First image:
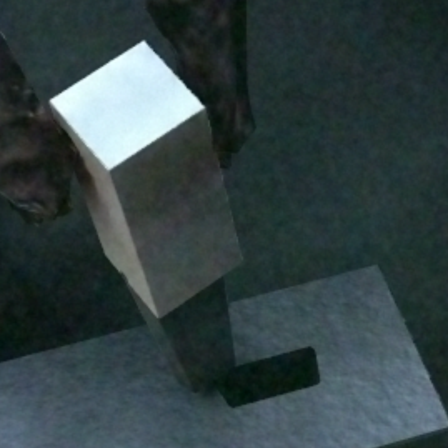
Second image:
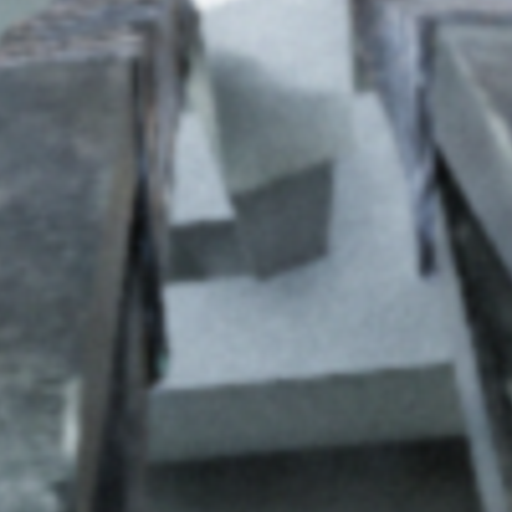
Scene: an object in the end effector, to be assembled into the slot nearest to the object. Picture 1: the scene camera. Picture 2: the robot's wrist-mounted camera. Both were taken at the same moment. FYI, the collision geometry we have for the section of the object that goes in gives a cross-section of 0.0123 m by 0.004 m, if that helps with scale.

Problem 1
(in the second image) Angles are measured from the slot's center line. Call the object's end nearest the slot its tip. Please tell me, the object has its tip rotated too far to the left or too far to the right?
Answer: Too far to the left.
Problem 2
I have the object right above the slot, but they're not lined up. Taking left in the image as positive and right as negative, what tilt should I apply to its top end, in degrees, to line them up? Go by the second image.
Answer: 7°
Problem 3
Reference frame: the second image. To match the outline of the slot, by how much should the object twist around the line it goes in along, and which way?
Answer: Clockwise, 18°.
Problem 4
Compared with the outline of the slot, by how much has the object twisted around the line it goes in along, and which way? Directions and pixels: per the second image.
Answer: Anticlockwise, 18°.
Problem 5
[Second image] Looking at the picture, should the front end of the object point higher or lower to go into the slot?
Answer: higher
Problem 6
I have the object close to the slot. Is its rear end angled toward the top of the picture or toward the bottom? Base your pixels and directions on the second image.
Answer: Top
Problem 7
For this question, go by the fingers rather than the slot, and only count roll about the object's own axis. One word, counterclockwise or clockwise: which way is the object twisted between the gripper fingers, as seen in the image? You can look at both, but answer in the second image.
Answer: counterclockwise
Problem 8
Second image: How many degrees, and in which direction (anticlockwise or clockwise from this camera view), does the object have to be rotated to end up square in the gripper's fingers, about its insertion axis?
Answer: 16°, clockwise
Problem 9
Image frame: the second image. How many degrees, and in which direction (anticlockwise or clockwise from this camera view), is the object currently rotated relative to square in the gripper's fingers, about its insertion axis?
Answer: 16°, anticlockwise
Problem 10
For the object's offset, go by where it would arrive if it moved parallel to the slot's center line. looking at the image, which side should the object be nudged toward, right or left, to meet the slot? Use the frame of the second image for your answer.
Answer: left
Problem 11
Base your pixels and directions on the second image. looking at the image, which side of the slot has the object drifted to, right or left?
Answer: right
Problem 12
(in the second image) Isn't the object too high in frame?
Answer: No
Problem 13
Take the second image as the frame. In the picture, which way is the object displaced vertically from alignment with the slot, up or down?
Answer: Down
